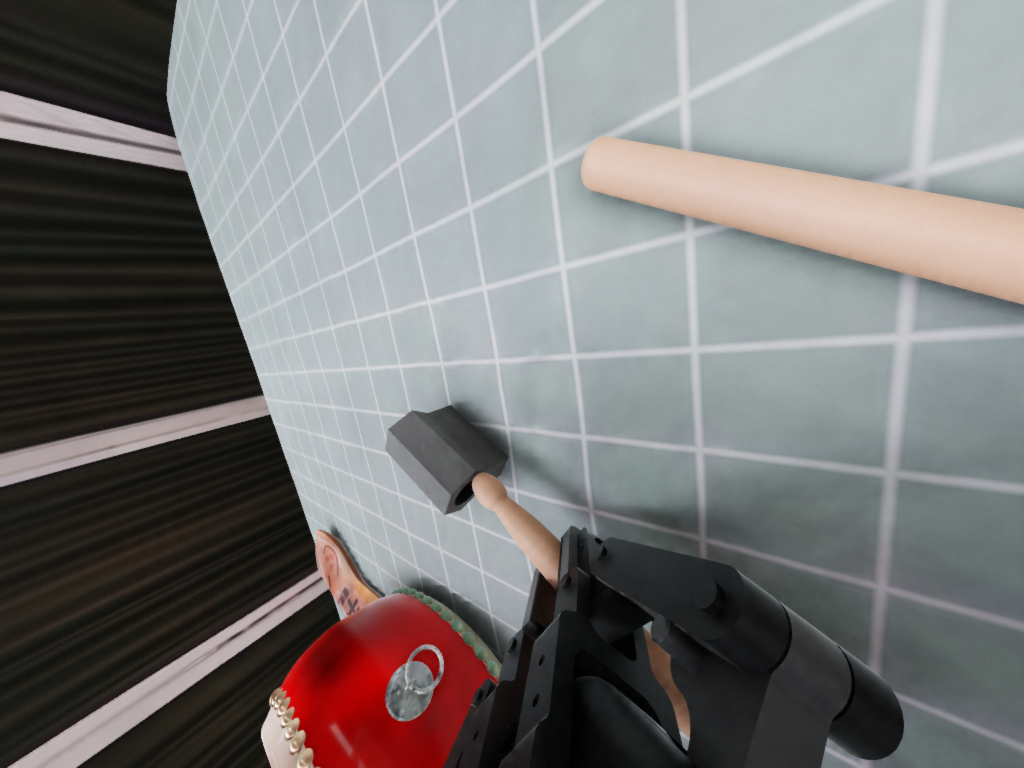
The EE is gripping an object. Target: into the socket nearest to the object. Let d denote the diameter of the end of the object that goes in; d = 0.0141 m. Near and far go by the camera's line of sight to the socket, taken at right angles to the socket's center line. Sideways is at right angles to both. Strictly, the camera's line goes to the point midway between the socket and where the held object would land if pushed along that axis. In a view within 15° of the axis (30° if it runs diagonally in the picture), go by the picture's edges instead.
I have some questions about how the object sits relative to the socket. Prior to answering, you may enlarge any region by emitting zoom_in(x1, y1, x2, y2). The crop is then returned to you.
zoom_in(420, 440, 550, 570)
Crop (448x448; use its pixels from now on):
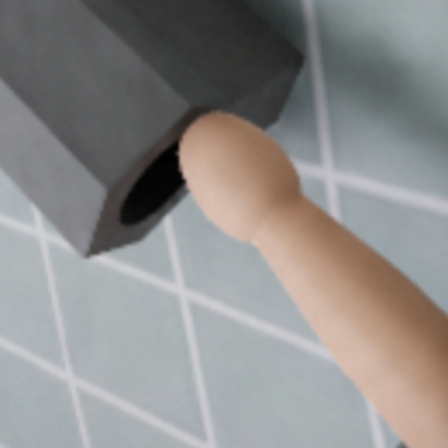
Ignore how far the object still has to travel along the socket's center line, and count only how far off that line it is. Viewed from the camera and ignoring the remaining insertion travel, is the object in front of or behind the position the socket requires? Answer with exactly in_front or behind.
in_front
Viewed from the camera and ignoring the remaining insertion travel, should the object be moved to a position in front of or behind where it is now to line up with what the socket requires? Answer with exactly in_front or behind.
behind
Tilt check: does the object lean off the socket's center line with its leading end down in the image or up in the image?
up
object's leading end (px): (194, 126)
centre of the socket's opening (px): (165, 177)
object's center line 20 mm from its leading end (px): (287, 227)
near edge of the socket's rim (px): (150, 164)
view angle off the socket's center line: 71 deg
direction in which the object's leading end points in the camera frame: [-0.70, -0.58, 0.42]
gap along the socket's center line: 1.1 mm
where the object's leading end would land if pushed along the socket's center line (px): (188, 121)
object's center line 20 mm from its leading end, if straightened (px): (292, 221)
